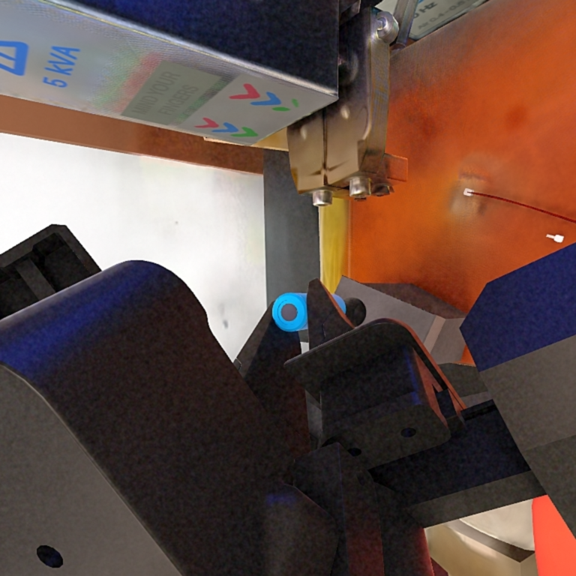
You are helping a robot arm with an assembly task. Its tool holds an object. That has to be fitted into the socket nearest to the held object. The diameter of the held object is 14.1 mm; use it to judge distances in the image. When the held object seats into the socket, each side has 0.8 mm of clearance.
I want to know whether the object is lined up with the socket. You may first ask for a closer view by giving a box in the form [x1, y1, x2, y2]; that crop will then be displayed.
[270, 250, 380, 360]
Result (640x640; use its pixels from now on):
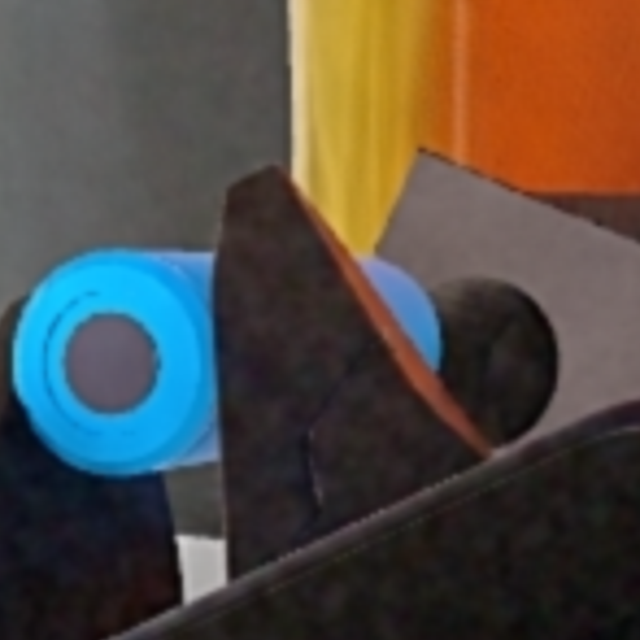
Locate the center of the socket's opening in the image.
[473, 363]
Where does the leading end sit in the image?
[359, 344]
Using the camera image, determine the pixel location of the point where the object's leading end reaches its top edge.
[375, 257]
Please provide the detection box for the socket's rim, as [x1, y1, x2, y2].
[390, 276, 559, 452]
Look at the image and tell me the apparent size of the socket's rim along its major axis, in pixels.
177 px
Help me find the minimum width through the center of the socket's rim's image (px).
168 px
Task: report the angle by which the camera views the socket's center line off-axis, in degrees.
19°
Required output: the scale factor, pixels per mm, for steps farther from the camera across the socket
10.7
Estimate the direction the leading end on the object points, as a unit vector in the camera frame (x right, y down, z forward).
[0.41, 0.02, 0.91]
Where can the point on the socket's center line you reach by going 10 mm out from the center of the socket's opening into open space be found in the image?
[435, 355]
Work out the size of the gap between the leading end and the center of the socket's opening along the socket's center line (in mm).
26 mm
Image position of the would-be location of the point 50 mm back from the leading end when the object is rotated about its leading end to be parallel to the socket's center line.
[68, 281]
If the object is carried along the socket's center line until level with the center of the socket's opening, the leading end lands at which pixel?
[465, 367]
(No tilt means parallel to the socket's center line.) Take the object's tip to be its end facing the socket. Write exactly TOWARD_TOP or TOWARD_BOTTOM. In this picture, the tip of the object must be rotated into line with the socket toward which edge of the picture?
TOWARD_BOTTOM
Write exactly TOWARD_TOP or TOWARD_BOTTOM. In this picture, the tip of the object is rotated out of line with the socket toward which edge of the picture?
TOWARD_TOP
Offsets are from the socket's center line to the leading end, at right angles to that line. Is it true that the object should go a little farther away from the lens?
No
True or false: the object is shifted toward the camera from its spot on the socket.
False
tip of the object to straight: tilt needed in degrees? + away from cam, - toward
-4°
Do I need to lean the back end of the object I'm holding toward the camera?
No.
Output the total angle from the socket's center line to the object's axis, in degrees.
7°
